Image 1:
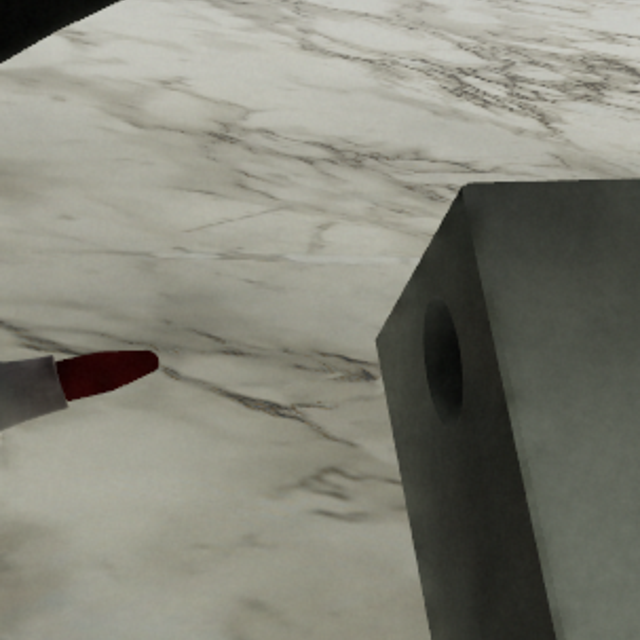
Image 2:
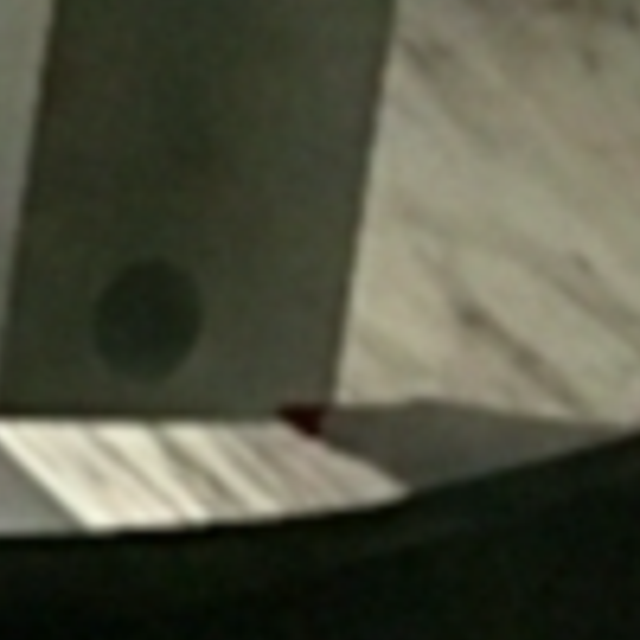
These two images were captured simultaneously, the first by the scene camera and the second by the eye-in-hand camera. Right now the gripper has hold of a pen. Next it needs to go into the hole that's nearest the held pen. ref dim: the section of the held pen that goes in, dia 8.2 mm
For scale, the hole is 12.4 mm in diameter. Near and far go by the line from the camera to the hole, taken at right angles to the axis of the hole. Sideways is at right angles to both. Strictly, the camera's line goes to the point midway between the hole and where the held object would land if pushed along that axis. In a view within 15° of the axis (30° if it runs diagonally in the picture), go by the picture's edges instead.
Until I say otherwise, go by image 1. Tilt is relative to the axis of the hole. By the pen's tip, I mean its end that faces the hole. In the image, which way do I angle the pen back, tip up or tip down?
Tip down
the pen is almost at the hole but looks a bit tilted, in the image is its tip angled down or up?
its tip is angled up.
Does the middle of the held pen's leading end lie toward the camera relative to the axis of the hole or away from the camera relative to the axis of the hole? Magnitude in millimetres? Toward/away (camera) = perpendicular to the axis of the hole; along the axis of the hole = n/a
Away, 0.4 mm
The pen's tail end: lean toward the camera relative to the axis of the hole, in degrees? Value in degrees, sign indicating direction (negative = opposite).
-5
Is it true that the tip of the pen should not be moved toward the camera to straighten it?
Yes
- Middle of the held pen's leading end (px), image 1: (158, 359)
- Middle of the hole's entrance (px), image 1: (442, 362)
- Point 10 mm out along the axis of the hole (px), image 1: (328, 374)
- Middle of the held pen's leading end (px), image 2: (279, 414)
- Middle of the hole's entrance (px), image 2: (149, 320)
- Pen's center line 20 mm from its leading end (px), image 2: (459, 452)
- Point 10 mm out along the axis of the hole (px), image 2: (206, 346)
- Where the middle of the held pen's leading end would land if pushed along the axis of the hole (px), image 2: (141, 348)
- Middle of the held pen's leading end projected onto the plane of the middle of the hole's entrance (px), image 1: (437, 332)
